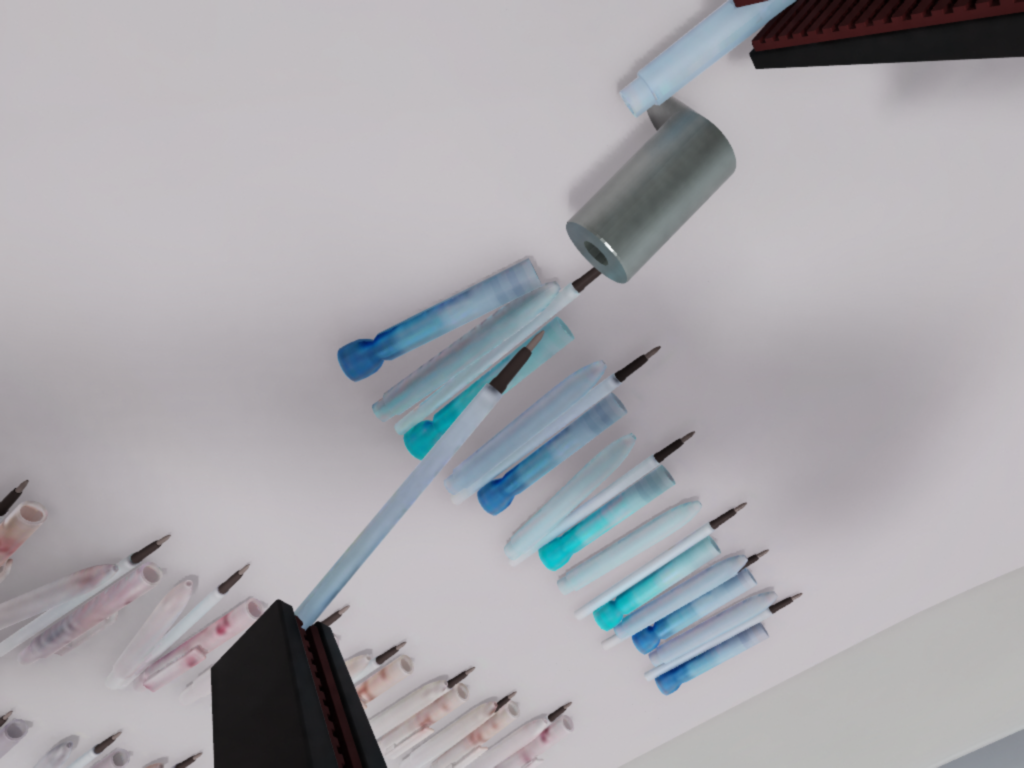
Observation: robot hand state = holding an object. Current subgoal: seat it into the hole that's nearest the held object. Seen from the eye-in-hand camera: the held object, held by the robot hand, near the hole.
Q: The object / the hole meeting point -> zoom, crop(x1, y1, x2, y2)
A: crop(500, 240, 730, 470)
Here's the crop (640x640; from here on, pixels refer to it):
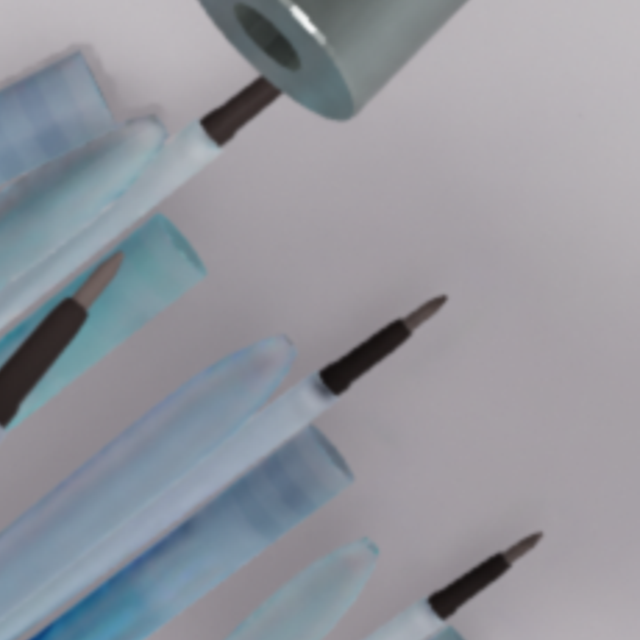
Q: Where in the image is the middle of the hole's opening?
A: (267, 37)
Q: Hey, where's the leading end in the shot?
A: (122, 251)
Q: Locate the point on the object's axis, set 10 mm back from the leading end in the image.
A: (57, 329)
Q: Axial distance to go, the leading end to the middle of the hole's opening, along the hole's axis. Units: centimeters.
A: 2.51 cm
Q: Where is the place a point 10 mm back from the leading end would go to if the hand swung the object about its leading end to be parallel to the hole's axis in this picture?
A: (50, 325)
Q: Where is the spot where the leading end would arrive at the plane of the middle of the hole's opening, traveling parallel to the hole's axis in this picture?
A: (301, 69)
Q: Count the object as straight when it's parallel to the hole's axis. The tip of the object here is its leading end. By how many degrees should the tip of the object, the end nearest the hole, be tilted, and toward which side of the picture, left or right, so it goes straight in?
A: 4° to the right
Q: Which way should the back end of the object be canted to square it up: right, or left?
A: It should be canted left.
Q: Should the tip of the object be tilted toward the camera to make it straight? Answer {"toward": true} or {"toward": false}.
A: {"toward": true}
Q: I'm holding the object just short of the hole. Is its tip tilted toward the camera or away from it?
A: Away from the camera.
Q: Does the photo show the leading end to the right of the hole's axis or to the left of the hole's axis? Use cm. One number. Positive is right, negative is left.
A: 0.46
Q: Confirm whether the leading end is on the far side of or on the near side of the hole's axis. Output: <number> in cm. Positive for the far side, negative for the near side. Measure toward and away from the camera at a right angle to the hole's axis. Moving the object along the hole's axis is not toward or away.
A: -0.07
